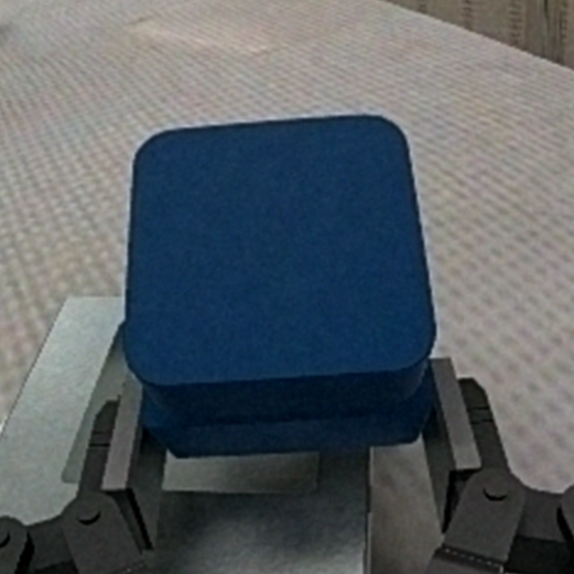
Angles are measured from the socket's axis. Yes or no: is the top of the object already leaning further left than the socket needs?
yes
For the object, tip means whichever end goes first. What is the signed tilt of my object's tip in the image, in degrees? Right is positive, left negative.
3.0°
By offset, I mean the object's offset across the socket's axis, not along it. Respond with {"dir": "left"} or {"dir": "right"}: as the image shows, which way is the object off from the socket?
{"dir": "right"}
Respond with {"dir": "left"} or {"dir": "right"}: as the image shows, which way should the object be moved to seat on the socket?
{"dir": "left"}
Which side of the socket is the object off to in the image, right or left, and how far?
Right, 25.7 mm
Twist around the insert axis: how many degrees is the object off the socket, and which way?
5.9°, counterclockwise
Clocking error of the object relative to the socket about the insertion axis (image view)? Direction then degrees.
CCW 5.9 deg
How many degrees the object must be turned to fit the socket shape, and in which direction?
5.9° clockwise
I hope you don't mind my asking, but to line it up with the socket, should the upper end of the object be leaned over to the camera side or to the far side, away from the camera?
Far side
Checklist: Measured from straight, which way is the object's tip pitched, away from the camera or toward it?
The tip is pitched 27.7° away from the camera.
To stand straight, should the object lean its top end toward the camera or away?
away
